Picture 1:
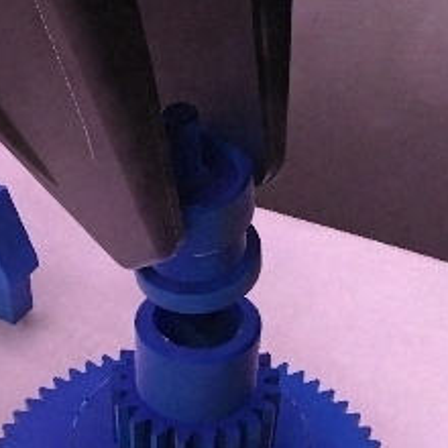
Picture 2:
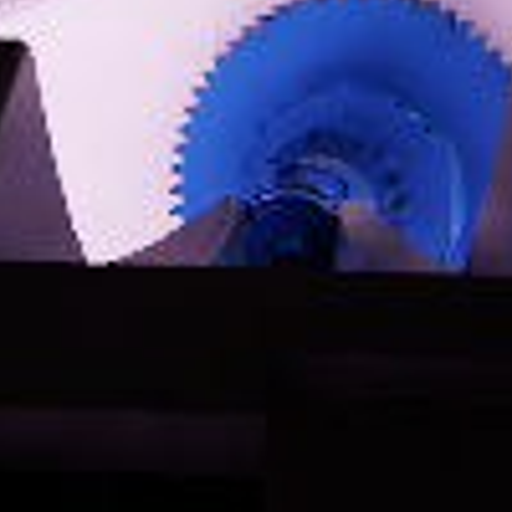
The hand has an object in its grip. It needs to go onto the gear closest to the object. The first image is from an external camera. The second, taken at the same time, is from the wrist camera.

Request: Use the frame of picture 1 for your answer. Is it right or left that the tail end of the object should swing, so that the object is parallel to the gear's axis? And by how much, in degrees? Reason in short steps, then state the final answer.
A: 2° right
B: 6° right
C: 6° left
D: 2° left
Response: Leading end at [198, 266]
20 mm back along its center line: [180, 129]
If it were straight, that would be at [205, 106]
The difference has a component of 22.8 px left
At about 10.22 px/mm, that's 22.8 / 10.22 = 2.2 mm
Its tail end leans asin(2.2 / 20) = 6° that way, so its leading end points right
=> B

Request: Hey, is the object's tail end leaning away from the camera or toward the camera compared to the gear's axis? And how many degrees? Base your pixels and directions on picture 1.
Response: Toward, 12°
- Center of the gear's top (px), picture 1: [198, 317]
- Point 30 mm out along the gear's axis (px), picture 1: [209, 82]
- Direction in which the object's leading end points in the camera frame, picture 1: [0.07, 0.61, 0.79]
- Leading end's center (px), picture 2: [292, 239]
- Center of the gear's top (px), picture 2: [306, 226]
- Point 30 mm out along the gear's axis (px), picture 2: [242, 272]
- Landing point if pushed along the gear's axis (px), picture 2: [305, 229]
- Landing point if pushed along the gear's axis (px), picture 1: [196, 315]

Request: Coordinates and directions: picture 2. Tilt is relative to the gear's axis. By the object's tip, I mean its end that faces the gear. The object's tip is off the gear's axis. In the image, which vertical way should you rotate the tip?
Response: Up

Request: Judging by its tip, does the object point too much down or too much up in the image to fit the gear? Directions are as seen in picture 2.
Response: down
